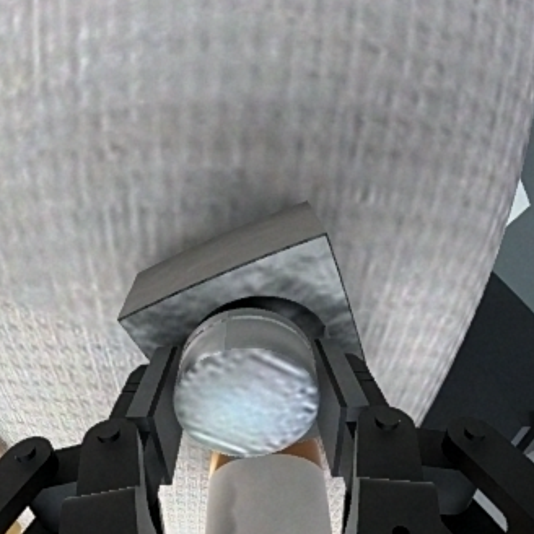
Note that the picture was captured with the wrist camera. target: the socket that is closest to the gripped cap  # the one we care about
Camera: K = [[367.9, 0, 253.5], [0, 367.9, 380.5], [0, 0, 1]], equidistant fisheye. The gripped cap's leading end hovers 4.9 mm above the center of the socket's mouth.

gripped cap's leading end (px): (247, 368)
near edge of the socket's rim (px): (257, 295)
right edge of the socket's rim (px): (331, 353)
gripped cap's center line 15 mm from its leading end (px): (248, 399)
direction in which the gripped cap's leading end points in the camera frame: [-0.03, -0.61, 0.79]
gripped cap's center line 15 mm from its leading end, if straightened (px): (249, 404)
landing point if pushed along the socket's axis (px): (247, 357)
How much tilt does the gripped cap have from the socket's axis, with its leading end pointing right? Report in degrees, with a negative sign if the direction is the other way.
0
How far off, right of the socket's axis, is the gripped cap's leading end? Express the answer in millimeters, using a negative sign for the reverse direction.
-4
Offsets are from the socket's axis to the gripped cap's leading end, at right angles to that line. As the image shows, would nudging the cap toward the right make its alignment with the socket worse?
No
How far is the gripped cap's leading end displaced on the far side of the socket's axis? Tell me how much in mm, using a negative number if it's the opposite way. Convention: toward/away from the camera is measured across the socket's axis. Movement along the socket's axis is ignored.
0
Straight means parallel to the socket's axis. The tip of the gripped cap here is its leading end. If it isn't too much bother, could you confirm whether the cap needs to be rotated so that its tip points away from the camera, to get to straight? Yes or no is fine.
No
